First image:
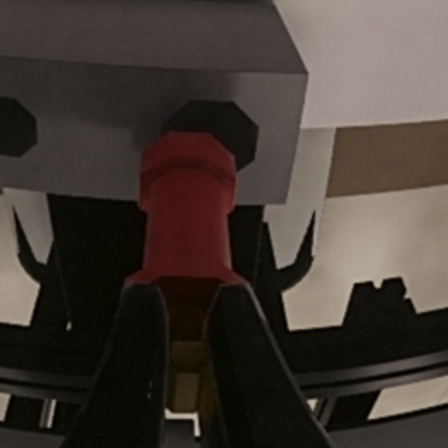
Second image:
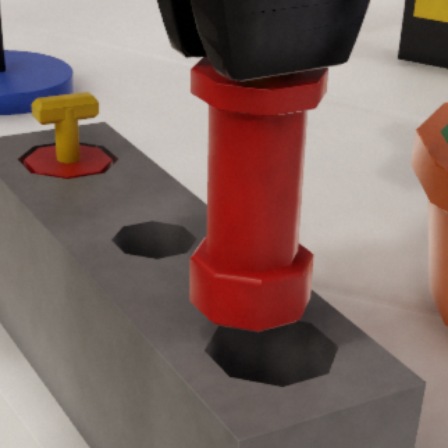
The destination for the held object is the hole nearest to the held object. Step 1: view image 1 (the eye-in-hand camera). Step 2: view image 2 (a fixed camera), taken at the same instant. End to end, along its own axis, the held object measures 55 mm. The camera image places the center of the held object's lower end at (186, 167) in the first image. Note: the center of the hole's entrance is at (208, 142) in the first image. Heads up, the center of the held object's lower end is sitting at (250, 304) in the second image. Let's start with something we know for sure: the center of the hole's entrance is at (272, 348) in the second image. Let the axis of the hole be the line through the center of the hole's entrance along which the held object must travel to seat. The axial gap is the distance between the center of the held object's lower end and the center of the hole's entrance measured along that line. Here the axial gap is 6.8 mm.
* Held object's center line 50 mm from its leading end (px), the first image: (185, 367)
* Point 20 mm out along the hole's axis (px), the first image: (213, 199)
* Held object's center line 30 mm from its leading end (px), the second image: (257, 132)
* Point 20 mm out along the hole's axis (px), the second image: (279, 242)
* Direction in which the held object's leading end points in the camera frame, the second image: [-0.04, 0.82, 0.57]
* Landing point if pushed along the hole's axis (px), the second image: (248, 338)
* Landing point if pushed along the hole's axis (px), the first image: (186, 149)
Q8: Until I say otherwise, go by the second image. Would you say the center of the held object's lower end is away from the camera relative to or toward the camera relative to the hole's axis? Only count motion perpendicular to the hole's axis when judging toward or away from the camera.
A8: Away
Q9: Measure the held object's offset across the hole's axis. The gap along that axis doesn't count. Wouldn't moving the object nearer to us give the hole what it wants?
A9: Yes
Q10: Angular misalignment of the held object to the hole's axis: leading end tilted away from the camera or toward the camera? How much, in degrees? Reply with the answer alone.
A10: 0°
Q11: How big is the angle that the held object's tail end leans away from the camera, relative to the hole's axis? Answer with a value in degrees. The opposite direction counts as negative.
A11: 0
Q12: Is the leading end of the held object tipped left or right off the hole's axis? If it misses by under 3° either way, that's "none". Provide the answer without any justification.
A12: none
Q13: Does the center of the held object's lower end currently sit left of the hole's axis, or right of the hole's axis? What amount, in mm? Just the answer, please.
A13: Left, 4.2 mm
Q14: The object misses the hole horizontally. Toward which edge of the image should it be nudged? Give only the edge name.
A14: right
